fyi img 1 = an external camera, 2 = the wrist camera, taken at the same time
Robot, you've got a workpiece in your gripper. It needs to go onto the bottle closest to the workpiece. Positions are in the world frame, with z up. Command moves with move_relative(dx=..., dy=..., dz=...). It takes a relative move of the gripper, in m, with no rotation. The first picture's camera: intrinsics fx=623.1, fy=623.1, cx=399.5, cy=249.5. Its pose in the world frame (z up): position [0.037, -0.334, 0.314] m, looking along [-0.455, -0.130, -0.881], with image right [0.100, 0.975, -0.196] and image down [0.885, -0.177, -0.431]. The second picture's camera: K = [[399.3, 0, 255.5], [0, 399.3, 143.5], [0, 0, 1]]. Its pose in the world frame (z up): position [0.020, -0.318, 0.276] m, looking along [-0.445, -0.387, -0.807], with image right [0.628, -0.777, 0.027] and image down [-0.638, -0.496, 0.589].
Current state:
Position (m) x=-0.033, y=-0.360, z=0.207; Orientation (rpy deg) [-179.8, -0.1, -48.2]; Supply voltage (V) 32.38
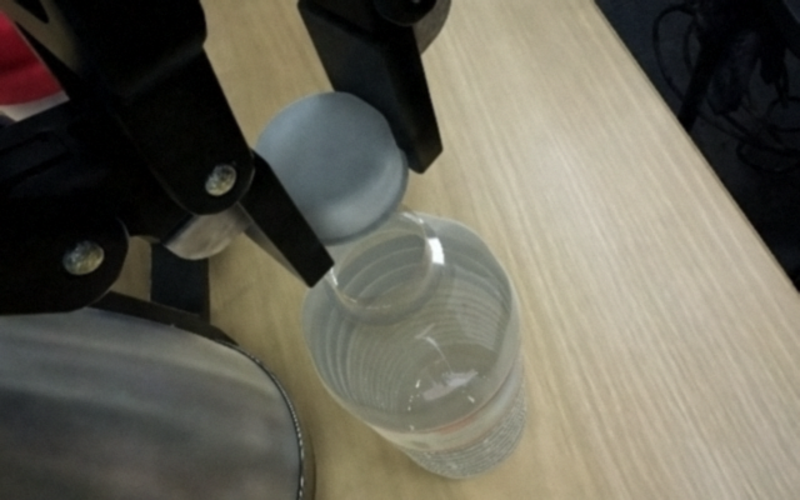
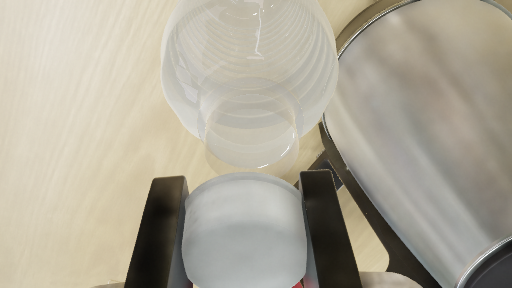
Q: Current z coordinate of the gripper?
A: 0.207 m

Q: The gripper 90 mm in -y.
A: move_relative(dx=0.000, dy=-0.090, dz=0.000)

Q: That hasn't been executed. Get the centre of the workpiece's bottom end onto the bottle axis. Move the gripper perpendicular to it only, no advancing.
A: move_relative(dx=0.004, dy=0.001, dz=0.000)
